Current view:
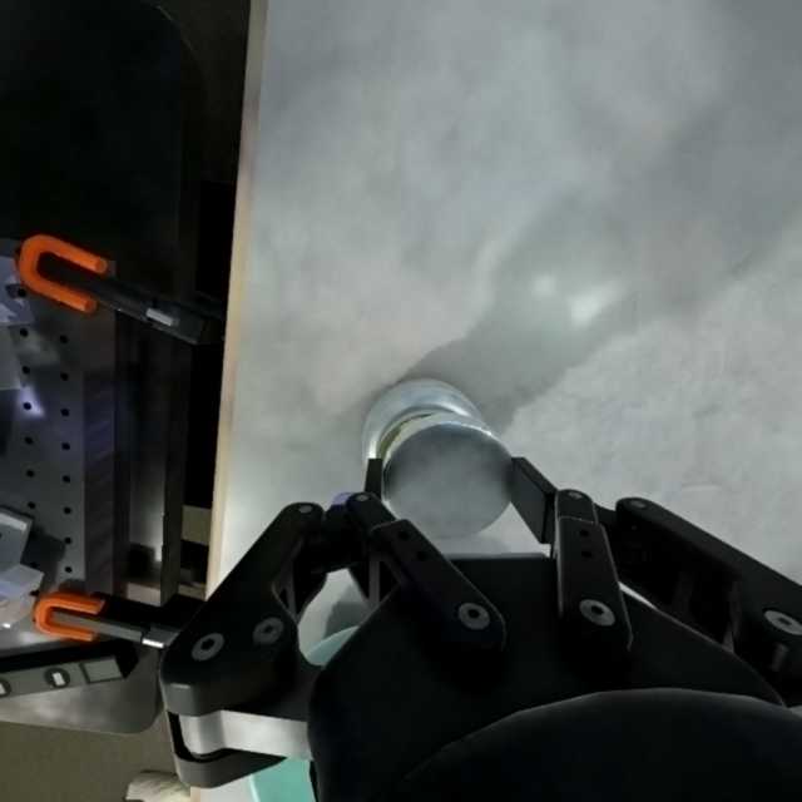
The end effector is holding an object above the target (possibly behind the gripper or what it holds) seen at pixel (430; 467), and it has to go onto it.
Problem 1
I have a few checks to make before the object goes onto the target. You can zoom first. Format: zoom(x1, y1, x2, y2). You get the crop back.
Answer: zoom(300, 340, 540, 580)
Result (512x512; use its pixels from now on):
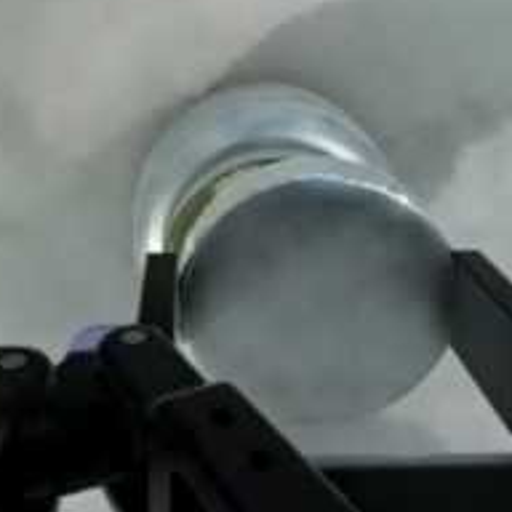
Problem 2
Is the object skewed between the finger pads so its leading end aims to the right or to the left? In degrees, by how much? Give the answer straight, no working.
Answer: Right, 1°
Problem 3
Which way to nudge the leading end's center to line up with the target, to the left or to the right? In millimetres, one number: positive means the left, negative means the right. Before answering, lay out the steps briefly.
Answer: Leading end at (311, 281), target at (278, 271)
Gap along the axis ≈ 9.7 mm
Pushed straight on, it lands at (305, 265)
Its miss has a component of 27.5 px to the right
Scale that way ≈ 3.96 px/mm
Offset = 27.5 / 3.96 = 6.9 mm
=> 6.9
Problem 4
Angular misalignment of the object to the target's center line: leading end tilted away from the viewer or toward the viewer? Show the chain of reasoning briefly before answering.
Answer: Leading end at (311, 281)
10 mm back along its center line: (317, 303)
If it were straight, that would be at (318, 299)
The difference has a component of 3.8 px away from the viewer
At about 4.1 px/mm, that's 3.8 / 4.1 = 0.9 mm
Its back end leans asin(0.9 / 10) = 5° that way, so its leading end points toward the viewer
=> Toward
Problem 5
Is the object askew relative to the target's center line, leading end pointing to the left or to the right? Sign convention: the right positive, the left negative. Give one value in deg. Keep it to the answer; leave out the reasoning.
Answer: 2
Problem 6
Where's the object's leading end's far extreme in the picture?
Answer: (344, 388)
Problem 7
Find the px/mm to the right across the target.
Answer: 4.0
